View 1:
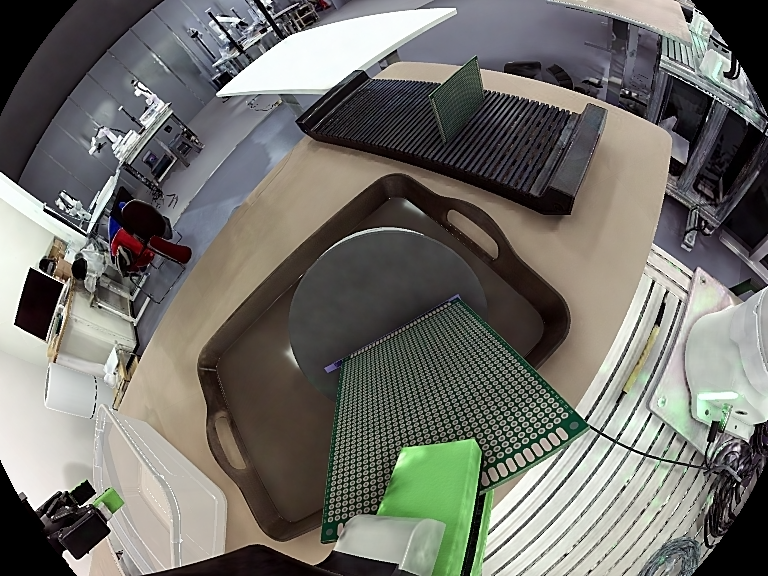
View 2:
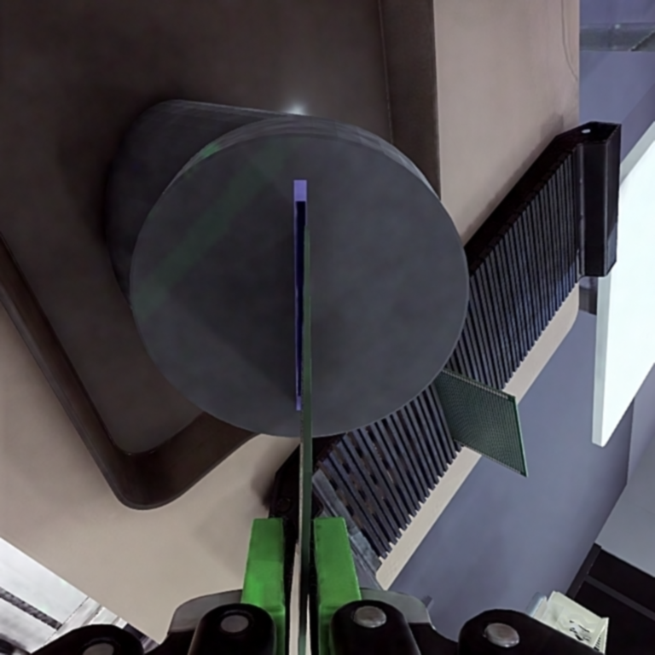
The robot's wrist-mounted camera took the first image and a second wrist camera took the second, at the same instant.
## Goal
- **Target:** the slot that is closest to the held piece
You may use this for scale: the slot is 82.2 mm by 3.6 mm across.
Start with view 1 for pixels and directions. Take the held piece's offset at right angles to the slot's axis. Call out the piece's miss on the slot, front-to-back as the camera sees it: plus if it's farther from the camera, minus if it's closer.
-3.3 mm
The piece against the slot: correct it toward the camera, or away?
away
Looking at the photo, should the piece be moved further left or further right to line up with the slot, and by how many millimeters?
Further left, 6.2 mm
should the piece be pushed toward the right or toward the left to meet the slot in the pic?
toward the left
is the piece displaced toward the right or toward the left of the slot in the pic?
toward the right
